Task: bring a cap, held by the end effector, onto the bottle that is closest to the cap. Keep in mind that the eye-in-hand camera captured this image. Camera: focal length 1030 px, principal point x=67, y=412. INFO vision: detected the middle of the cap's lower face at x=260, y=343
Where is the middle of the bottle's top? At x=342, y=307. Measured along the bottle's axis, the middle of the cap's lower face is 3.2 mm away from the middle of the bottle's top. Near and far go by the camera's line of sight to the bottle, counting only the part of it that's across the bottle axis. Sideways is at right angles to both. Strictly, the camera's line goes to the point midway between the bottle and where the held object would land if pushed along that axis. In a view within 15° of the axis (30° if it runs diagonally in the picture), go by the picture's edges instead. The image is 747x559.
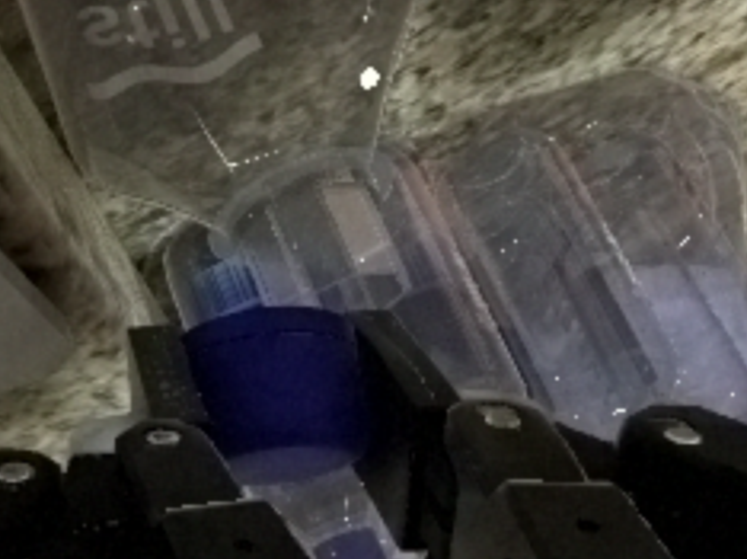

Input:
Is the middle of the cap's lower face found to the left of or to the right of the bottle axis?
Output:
Left
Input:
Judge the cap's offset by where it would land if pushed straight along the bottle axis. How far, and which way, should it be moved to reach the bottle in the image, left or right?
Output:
14 mm right
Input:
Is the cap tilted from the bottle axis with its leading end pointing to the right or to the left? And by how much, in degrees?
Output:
Right, 13°
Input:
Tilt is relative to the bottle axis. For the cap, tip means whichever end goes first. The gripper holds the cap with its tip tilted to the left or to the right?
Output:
The tip is tilted to the right.
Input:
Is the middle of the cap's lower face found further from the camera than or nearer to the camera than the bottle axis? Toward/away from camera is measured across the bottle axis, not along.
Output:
Nearer
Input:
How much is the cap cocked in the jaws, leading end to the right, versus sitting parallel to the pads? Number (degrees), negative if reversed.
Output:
0
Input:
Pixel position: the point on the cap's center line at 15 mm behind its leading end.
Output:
x=272, y=432
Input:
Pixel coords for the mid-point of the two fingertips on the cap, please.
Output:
x=253, y=379
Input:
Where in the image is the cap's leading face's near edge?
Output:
x=242, y=309
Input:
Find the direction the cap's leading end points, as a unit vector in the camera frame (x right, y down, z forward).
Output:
[-0.06, -0.95, 0.32]
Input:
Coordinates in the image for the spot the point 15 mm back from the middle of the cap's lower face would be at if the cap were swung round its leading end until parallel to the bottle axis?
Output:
x=293, y=427
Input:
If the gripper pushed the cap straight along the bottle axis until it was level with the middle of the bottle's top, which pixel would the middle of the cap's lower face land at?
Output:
x=253, y=325
